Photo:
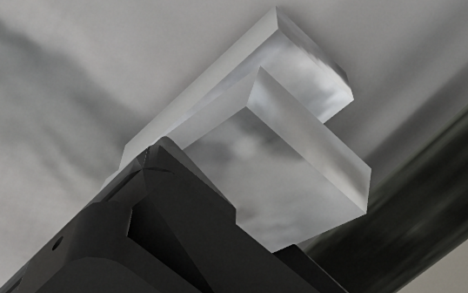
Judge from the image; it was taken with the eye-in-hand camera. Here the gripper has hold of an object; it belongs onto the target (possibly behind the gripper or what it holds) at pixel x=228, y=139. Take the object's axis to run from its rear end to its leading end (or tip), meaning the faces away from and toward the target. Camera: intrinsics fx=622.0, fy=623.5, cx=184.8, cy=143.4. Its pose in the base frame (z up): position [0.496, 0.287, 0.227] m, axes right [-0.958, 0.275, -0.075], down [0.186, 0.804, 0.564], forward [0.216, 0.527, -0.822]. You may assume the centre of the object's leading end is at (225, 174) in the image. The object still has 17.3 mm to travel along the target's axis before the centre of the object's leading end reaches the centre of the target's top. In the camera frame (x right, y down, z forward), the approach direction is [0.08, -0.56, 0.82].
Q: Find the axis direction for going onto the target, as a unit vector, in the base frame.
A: [0.00, 0.00, -1.00]

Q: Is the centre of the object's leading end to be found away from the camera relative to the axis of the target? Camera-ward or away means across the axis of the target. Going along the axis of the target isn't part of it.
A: Yes

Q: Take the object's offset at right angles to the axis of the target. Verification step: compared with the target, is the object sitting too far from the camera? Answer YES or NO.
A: YES

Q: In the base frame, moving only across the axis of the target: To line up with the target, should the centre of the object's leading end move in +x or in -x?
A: -x

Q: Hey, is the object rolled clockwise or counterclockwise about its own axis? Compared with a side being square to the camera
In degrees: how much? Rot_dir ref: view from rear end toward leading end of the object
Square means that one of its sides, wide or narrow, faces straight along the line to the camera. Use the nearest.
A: Clockwise, 29 deg

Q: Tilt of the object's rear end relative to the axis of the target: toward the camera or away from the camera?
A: Away

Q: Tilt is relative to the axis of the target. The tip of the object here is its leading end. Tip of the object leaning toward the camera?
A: Yes

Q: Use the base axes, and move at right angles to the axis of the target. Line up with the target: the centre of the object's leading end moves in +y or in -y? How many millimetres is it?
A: -y, 1.5 mm

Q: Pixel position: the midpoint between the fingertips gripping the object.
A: (210, 198)

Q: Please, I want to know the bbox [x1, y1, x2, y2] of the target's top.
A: [115, 26, 355, 228]

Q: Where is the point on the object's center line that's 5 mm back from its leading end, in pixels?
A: (221, 185)

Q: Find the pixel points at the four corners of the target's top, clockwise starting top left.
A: (115, 174), (278, 26), (355, 99), (189, 228)

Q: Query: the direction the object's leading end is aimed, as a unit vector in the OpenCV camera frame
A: [0.29, -0.66, 0.69]

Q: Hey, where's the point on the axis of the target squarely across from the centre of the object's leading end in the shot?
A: (227, 170)

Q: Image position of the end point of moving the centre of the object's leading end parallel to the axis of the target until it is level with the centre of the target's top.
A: (226, 143)

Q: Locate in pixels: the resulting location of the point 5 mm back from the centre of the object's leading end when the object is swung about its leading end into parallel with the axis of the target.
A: (225, 184)
